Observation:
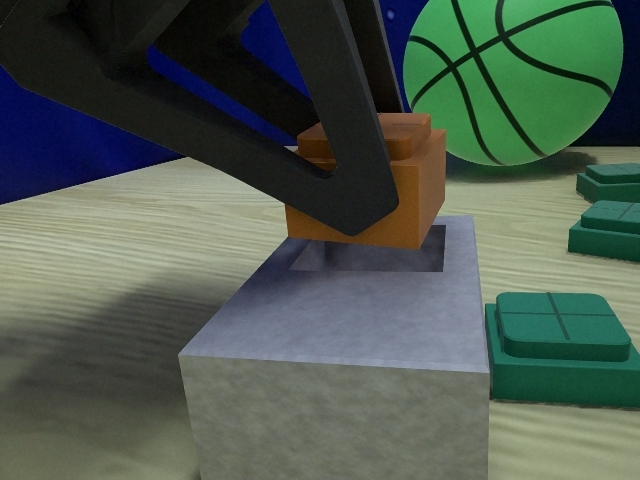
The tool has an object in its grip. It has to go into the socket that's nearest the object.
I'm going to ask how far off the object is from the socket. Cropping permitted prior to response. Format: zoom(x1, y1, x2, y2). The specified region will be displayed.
zoom(210, 110, 490, 390)
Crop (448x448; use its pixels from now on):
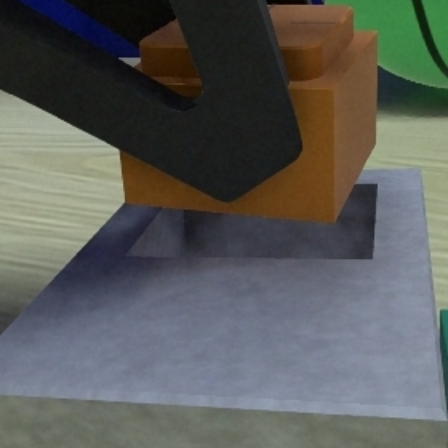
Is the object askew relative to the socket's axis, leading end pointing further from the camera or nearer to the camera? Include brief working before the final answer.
If it were straight, the object would be seen about 74° from end-on
It's seen about 68° from end-on
Its rear end leans 74 - 68 = 6° nearer to the camera, so its leading end points further from the camera
So: Further
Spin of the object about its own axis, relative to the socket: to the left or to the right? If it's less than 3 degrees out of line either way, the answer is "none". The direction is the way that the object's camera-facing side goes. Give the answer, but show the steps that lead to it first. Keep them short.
Across its leading end, its midline runs from [165, 165] to [357, 179]
Matched to the socket, that would run from [160, 171] to [359, 173]
So it's rolled about 9° to the left
So: Left
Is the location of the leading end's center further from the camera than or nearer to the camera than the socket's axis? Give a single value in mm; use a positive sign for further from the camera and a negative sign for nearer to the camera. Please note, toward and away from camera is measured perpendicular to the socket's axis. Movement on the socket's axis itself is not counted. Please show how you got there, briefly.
Leading end at [257, 172], socket at [262, 216]
Gap along the axis ≈ 7.4 mm
Pushed straight in, it lands at [259, 216]
Its miss has a component of 1.0 px further from the camera
Scale that way ≈ 2.01 px/mm
Offset = 1.0 / 2.01 = 0.5 mm
So: 0.5
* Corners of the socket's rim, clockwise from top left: [180, 185], [377, 183], [373, 259], [124, 256]
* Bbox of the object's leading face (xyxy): [124, 133, 376, 223]
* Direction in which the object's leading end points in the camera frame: [0.08, 0.91, 0.41]
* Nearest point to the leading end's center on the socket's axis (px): [259, 172]
